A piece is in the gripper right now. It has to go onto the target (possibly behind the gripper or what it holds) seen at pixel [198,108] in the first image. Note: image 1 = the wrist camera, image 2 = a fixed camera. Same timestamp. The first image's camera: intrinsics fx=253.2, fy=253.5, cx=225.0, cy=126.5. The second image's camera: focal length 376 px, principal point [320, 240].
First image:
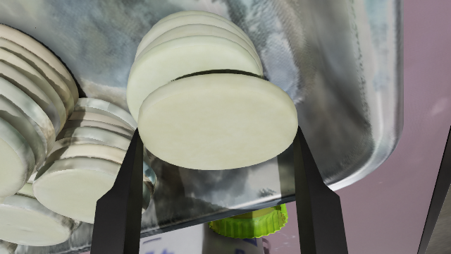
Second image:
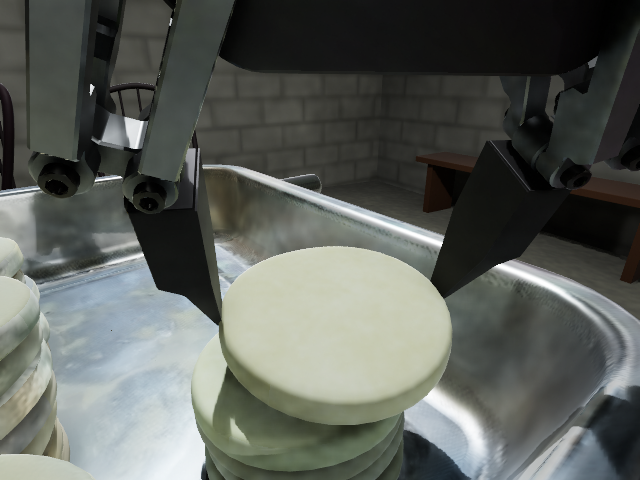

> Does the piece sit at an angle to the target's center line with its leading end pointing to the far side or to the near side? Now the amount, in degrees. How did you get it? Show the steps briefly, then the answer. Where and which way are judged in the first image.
If it were straight, the piece would be seen about 45° from end-on
It's seen about 55° from end-on
Its rear end leans 55 - 45 = 10° to the far side, so its leading end points to the near side
So: Near side, 10°
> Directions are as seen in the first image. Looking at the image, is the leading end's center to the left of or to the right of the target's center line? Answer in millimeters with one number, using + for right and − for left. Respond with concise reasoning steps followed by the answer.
Leading end at [218, 124], target at [198, 108]
Gap along the axis ≈ 11.3 mm
Pushed straight on, it lands at [218, 109]
Its miss has a component of 20.4 px right
Scale that way ≈ 1.87 px/mm
Offset = 20.4 / 1.87 = 10.9 mm
So: 10.9
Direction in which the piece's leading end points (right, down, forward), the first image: [-0.03, -0.82, 0.57]
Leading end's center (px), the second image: [334, 321]
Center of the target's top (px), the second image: [303, 351]
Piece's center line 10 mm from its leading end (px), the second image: [336, 300]
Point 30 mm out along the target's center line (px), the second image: [301, 276]
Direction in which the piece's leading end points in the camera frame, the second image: [-0.05, 0.84, 0.54]
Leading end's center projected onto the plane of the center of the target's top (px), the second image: [333, 348]
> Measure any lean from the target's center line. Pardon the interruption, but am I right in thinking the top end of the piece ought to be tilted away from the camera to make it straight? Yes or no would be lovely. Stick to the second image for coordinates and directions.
Yes
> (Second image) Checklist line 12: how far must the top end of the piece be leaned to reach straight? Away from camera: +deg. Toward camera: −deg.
10°
